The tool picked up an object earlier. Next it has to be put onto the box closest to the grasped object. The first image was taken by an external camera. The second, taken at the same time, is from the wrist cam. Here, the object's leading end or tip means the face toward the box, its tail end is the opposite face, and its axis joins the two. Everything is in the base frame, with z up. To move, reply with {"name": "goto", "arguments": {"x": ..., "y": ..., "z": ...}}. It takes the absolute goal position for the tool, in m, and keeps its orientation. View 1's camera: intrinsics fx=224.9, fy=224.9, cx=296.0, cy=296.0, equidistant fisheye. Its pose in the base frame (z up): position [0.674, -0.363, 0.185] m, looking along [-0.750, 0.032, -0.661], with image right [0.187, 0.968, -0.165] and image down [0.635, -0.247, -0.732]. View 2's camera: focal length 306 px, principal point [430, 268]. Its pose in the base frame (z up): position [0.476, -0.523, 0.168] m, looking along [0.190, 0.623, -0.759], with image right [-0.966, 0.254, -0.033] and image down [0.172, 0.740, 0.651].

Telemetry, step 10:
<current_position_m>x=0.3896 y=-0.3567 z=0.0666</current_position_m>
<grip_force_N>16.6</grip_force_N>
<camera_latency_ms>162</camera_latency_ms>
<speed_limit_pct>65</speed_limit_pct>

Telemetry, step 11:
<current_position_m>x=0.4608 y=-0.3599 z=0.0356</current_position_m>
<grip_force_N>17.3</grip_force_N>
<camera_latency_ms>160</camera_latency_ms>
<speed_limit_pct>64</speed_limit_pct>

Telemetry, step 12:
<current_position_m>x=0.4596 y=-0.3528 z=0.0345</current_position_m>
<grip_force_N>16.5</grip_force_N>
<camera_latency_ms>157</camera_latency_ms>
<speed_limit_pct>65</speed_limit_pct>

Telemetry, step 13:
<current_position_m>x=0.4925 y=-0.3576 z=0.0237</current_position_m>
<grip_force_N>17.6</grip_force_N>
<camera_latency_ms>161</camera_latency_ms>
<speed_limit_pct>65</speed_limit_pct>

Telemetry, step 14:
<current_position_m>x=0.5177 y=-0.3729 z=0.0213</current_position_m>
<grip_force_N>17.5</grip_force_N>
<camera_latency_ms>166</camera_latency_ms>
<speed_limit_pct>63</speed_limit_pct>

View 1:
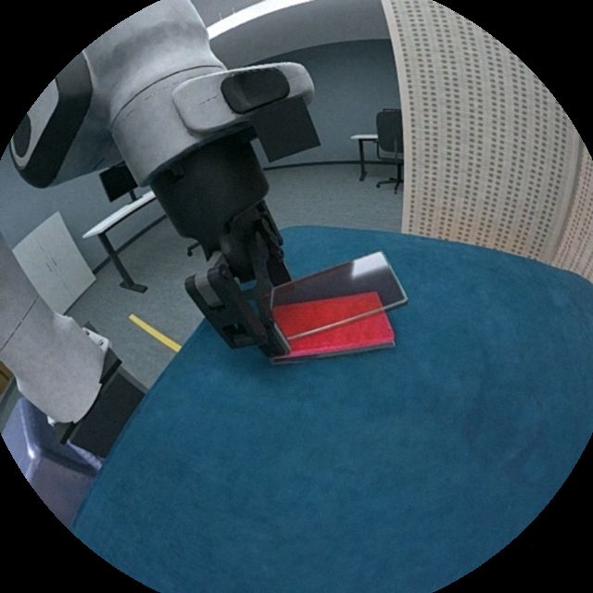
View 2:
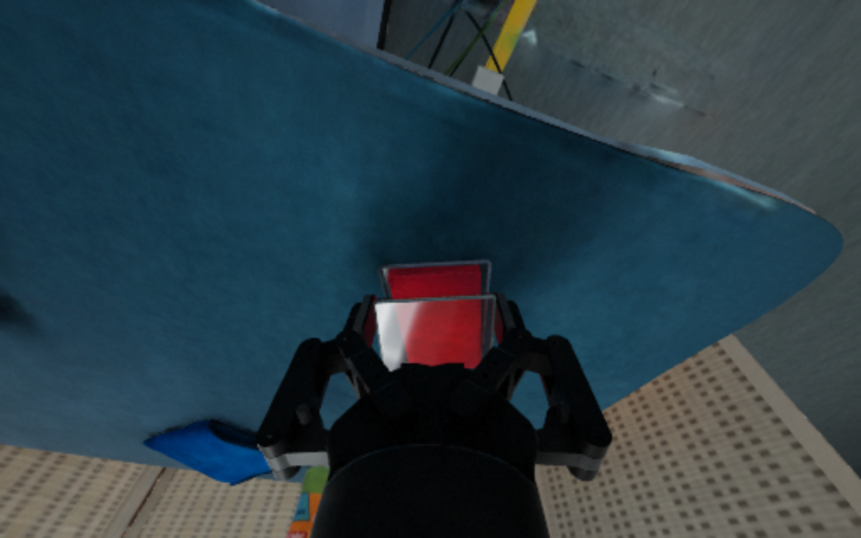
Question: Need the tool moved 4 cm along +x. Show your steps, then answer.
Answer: Now at x=0.5177 y=-0.3729 z=0.0213
Move by x=0.0400 y=0.0000 z=0.0000
x: 0.5177 + 0.0400 = 0.5577
y: -0.3729 + 0.0000 = -0.3729
z: 0.0213 + 0.0000 = 0.0213
So: {"name": "goto", "arguments": {"x": 0.5577, "y": -0.3729, "z": 0.0213}}

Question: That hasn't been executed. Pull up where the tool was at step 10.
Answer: x=0.3896 y=-0.3567 z=0.0666
